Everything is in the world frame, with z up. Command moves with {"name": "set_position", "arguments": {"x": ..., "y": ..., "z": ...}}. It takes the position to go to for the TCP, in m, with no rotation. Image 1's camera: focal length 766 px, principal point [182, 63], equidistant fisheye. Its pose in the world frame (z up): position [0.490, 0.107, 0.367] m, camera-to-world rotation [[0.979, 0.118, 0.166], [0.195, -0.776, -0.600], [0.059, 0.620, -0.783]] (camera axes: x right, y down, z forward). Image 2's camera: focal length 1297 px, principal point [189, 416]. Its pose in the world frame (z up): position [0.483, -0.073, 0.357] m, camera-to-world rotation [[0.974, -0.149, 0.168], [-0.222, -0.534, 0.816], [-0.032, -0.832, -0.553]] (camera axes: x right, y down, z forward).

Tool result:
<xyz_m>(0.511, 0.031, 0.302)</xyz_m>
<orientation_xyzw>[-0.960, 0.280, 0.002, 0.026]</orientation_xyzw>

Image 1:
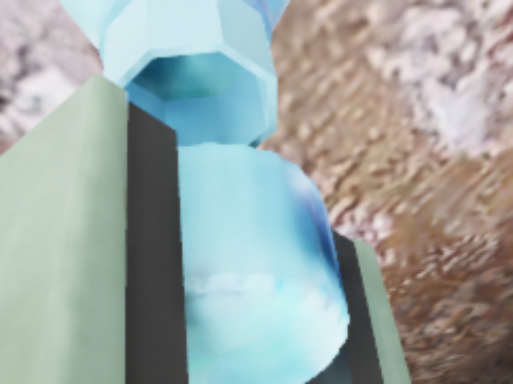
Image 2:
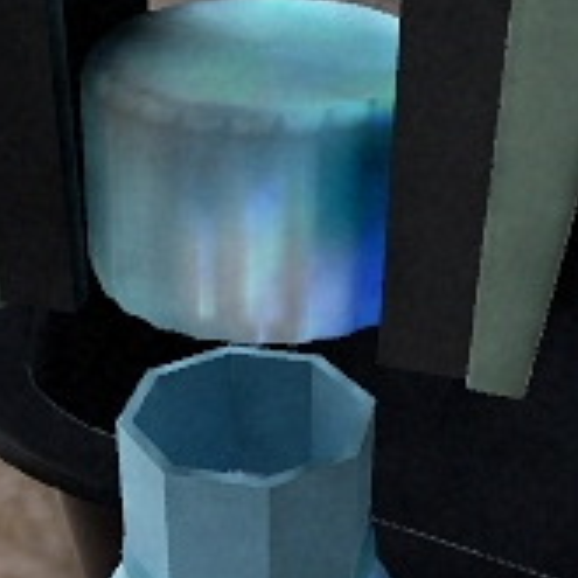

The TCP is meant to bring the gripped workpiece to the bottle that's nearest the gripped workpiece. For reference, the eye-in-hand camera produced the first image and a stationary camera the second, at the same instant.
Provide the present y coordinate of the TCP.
0.031
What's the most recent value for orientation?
[-0.960, 0.280, 0.002, 0.026]
